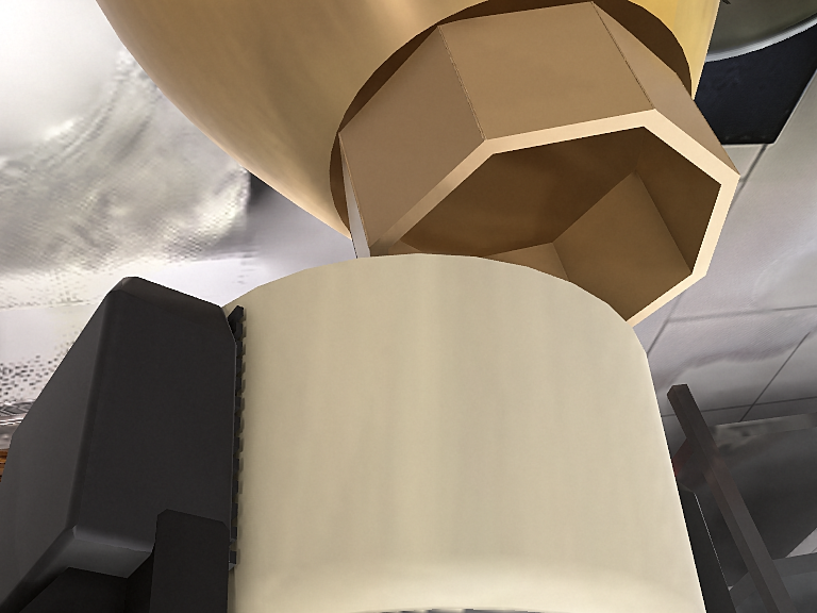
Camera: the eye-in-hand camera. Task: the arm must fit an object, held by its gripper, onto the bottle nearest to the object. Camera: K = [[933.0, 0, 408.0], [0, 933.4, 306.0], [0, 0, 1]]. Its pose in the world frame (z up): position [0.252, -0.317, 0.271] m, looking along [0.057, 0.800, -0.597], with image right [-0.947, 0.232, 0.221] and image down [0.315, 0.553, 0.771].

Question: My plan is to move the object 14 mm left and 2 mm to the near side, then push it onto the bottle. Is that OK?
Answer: No. That move goes the wrong way. Swing the object's back end 10 degrees right and 3 degrees to the far side, pivoting on its leading end. Move the object 14 mm right and 2 mm to the near side. Then guide it straight on.
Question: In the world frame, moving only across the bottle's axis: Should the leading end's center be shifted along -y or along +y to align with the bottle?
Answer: -y
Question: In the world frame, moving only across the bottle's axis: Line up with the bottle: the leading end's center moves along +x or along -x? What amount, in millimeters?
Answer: -x, 14 mm
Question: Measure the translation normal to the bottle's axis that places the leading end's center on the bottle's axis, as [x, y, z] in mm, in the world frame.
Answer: [-14.2, -2.0, 0.0]
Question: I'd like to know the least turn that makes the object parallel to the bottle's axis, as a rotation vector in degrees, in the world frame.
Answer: [-3, -10, 0]
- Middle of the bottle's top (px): [552, 262]
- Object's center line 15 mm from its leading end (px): [417, 578]
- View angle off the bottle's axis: 54 degrees
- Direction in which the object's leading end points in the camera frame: [-0.04, -0.79, 0.62]
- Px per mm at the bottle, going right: 12.5
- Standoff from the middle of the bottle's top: 6 mm
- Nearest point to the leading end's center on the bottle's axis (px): [578, 325]
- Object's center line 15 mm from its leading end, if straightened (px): [456, 574]
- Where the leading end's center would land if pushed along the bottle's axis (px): [391, 331]
